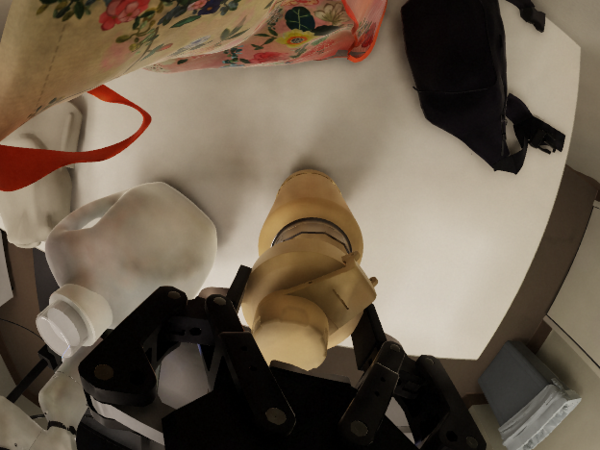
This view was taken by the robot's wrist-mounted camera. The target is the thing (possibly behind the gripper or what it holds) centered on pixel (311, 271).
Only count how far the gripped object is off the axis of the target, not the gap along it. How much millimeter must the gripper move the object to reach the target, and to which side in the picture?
5 mm to the right
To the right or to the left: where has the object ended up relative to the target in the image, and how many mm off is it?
To the left, 5 mm
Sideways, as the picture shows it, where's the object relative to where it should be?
Too far left
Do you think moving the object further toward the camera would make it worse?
Yes
